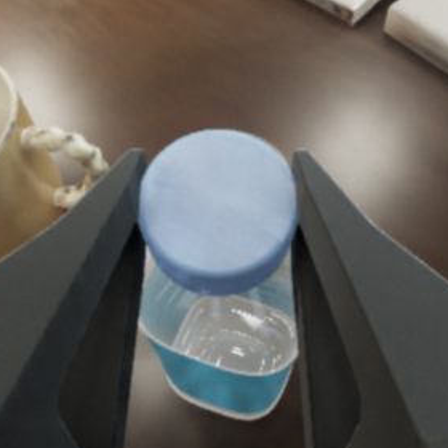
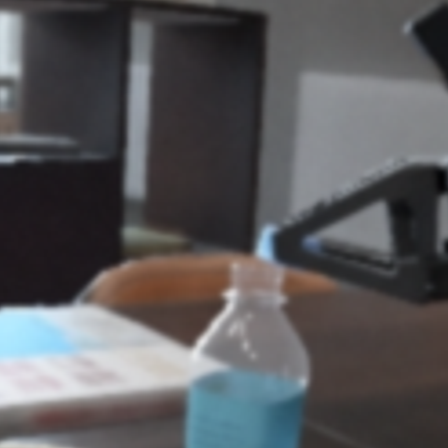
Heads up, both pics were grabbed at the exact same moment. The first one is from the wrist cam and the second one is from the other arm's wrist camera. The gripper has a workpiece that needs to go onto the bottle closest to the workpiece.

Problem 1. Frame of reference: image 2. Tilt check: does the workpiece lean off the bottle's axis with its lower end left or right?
left

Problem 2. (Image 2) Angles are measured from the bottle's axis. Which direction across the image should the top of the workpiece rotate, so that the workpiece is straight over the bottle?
Left

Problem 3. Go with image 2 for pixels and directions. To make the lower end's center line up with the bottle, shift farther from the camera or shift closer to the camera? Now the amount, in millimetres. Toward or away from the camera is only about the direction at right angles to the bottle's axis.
3.5 mm farther

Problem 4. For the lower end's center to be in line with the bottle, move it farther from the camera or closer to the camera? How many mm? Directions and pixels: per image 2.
3.5 mm farther
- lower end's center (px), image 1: (218, 225)
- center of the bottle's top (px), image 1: (232, 176)
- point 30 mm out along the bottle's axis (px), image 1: (230, 86)
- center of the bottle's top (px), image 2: (257, 265)
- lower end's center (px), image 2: (286, 263)
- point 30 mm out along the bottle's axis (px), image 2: (262, 208)
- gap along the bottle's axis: 2.9 mm
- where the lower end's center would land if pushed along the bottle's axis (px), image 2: (285, 269)
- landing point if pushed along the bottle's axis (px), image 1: (219, 231)

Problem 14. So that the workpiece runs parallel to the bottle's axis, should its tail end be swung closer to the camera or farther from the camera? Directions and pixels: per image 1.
farther

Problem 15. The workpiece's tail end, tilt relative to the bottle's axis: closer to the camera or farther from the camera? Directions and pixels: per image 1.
closer
